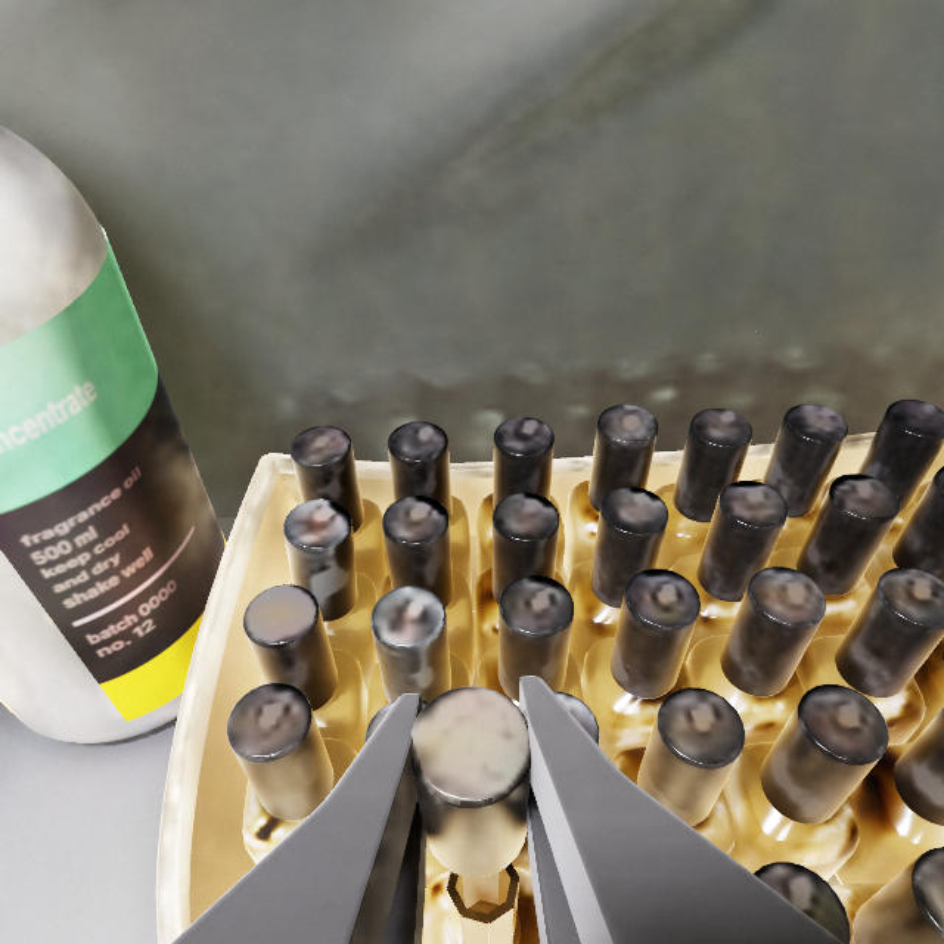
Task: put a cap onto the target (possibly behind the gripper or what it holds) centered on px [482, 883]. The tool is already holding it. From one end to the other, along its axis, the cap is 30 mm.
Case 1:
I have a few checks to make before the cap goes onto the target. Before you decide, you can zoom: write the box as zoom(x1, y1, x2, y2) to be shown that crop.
zoom(360, 640, 630, 910)
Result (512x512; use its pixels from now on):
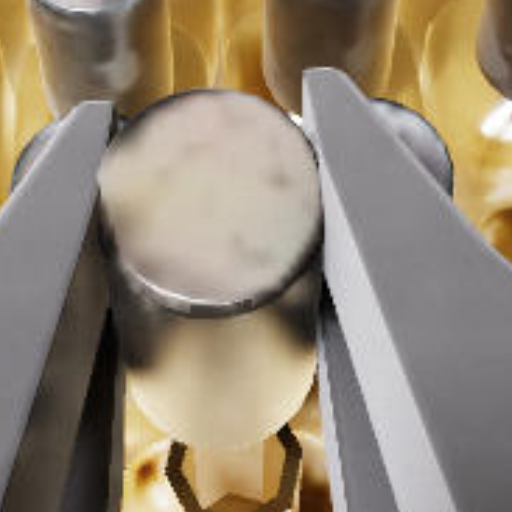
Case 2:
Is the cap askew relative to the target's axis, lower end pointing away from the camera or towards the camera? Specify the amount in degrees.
away, 1 degree
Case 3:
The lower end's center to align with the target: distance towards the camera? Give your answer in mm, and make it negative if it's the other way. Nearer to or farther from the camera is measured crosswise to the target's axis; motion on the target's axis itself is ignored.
4
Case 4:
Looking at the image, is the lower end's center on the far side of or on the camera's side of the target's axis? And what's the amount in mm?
far side, 4 mm
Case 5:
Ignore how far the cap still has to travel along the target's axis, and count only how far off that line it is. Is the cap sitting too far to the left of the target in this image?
Yes
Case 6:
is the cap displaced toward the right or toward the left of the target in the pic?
toward the left
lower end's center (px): (219, 348)
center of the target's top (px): (233, 460)
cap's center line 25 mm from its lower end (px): (211, 219)
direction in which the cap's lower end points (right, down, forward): [0.03, 0.69, 0.72]
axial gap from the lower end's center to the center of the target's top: 14 mm
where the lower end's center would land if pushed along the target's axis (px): (222, 406)
